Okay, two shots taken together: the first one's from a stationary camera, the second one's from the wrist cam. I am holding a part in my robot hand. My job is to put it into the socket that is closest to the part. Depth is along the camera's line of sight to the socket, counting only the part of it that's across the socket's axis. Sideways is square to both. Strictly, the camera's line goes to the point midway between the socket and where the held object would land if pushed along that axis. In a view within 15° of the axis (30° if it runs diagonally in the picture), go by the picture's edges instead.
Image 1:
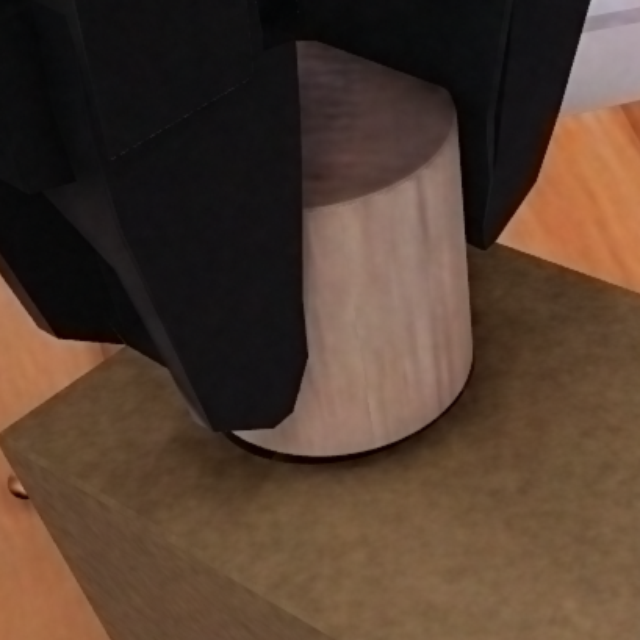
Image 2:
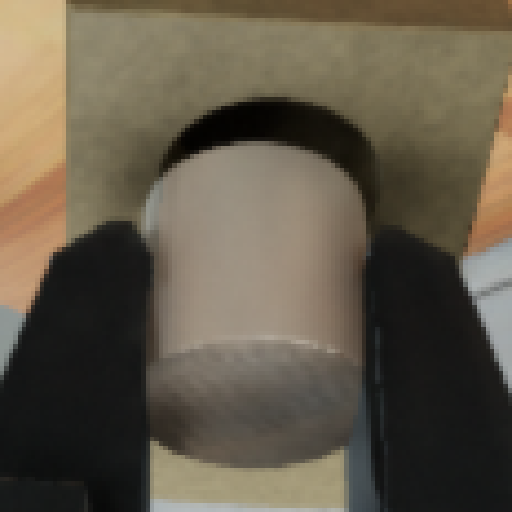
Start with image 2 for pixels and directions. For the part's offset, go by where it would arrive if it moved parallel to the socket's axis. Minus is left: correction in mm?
2.1 mm
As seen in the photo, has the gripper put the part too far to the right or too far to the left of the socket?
It has put it too far to the left.
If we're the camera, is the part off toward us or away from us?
away from us
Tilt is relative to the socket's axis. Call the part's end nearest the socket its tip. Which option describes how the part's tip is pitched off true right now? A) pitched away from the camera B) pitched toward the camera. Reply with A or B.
B
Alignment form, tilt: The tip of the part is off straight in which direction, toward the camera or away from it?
The tip is off straight by 6° toward the camera.
